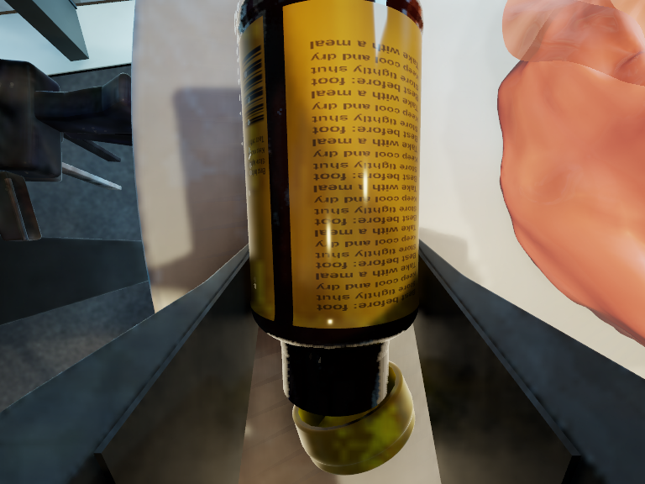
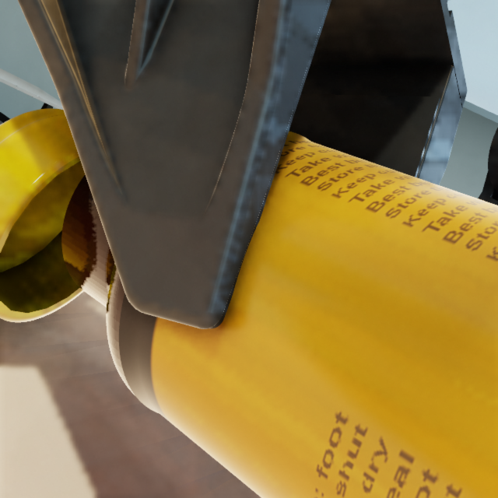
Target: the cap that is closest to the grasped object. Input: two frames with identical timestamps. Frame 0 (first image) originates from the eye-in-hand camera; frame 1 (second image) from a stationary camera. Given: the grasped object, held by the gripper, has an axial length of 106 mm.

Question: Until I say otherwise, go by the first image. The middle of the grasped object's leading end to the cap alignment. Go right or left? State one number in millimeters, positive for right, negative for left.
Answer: 2
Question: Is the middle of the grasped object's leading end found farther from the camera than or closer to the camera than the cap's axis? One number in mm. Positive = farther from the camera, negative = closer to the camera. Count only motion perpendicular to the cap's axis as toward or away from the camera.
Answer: -9
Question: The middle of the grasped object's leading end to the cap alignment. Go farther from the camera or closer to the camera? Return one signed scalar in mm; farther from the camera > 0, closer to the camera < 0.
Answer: 9
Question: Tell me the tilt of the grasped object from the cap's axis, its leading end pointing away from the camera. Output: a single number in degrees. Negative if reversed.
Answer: 8
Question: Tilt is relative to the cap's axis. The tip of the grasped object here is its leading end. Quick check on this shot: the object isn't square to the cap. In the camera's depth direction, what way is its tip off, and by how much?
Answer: Away from the camera, 8°
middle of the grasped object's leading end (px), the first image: [335, 381]
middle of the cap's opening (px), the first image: [346, 389]
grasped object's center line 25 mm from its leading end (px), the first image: [334, 304]
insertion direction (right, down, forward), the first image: [0.36, 0.93, 0.03]
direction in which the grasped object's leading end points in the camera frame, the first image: [0.02, 0.99, 0.12]
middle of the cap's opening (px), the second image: [74, 235]
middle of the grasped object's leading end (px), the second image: [138, 221]
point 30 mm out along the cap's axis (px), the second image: [195, 327]
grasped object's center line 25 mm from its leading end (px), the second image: [233, 274]
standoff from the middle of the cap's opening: 9 mm
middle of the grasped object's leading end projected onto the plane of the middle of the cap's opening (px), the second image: [105, 197]
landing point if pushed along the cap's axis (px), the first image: [345, 406]
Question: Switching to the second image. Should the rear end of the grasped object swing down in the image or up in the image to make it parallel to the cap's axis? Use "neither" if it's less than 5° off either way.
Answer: neither
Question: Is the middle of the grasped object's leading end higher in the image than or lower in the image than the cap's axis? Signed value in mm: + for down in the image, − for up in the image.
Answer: -9
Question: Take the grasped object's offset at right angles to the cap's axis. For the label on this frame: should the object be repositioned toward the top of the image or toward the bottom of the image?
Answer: Bottom
